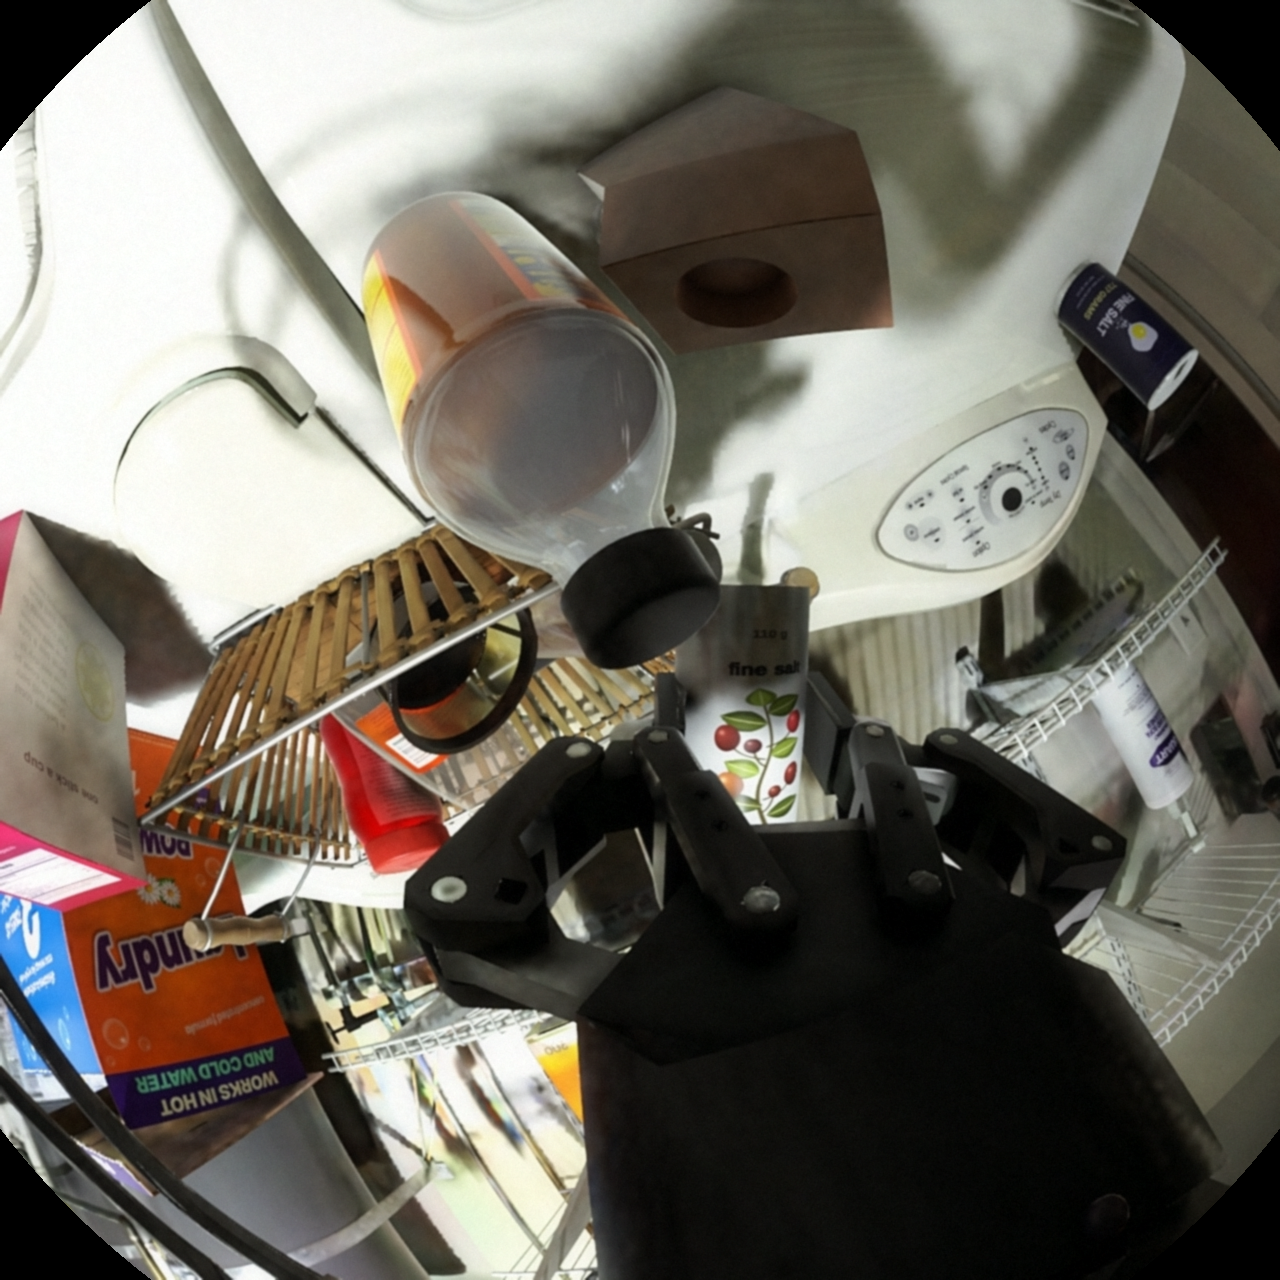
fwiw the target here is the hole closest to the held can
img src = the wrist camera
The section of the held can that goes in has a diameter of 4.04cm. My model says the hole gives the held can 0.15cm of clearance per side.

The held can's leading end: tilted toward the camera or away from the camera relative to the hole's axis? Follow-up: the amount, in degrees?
7 deg toward

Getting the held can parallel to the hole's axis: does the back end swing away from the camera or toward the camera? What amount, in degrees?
7 deg toward

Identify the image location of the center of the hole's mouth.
(735, 295)

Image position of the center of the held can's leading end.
(743, 584)

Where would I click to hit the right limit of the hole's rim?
(797, 295)

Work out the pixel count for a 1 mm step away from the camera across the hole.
1.6

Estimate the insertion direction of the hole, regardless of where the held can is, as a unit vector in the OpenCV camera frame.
[0.02, -1.00, 0.02]

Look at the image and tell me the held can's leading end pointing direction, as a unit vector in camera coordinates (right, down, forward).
[0.01, -0.99, -0.10]

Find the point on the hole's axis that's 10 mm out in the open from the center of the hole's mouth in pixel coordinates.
(737, 317)

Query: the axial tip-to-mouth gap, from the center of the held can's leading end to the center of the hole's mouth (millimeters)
103.4

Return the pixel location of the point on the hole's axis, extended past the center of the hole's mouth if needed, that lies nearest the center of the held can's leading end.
(745, 584)

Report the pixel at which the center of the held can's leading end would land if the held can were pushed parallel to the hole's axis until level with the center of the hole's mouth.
(734, 296)
